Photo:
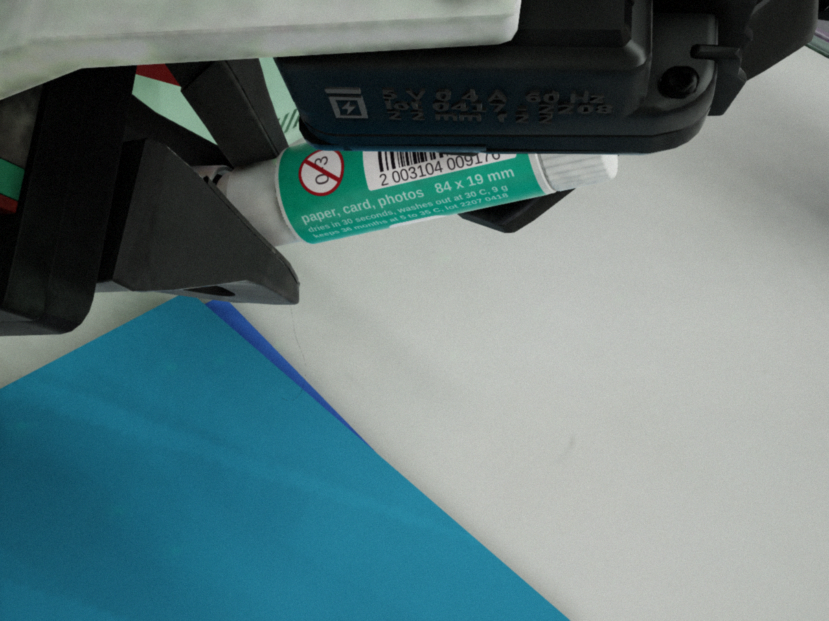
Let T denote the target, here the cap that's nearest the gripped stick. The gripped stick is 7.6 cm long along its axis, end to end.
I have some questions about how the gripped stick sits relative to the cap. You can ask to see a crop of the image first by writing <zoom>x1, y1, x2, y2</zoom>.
<zoom>160, 0, 620, 460</zoom>
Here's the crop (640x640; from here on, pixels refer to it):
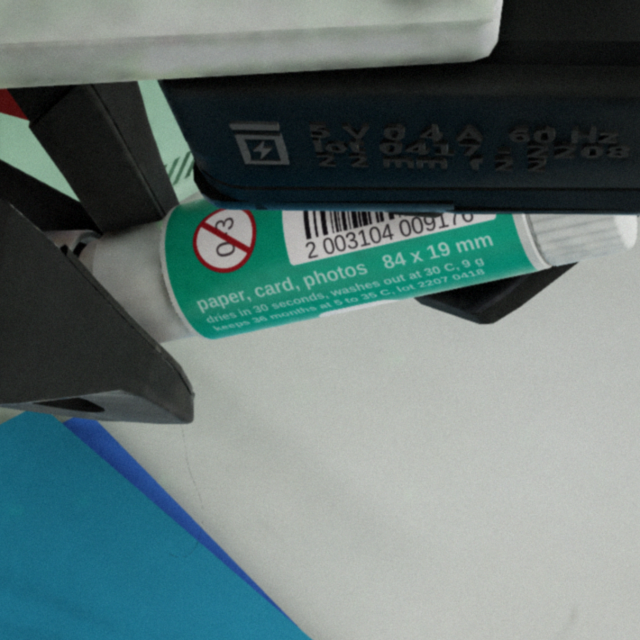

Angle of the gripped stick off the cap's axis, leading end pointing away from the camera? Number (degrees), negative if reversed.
6

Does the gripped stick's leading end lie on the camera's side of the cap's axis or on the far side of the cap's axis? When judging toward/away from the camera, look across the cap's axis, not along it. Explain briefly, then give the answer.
Leading end at [104, 294], cap at [92, 297]
Gap along the axis ≈ 2.7 mm
Pushed straight in, it lands at [88, 294]
Its miss has a component of 4.8 px towards the camera
Scale that way ≈ 3.13 px/mm
Offset = 4.8 / 3.13 = 1.5 mm
Answer: Camera's side

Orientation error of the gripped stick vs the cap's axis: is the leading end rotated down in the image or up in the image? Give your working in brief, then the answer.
Leading end at [104, 294]
50 mm back along its center line: [426, 218]
If it were straight, that would be at [443, 293]
The difference has a component of 73.9 px up in the image
At about 7.58 px/mm, that's 73.9 / 7.58 = 9.7 mm
Its back end leans asin(9.7 / 50) = 11° that way, so its leading end points down in the image
Answer: Down

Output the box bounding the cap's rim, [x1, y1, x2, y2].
[64, 237, 119, 358]

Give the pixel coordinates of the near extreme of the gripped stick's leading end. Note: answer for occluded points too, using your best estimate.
[74, 295]

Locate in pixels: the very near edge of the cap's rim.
[63, 297]

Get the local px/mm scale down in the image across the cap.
6.8

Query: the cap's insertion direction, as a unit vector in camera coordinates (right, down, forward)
[-0.96, -0.03, 0.26]

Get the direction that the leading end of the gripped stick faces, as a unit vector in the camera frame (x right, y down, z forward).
[-0.91, 0.16, 0.38]
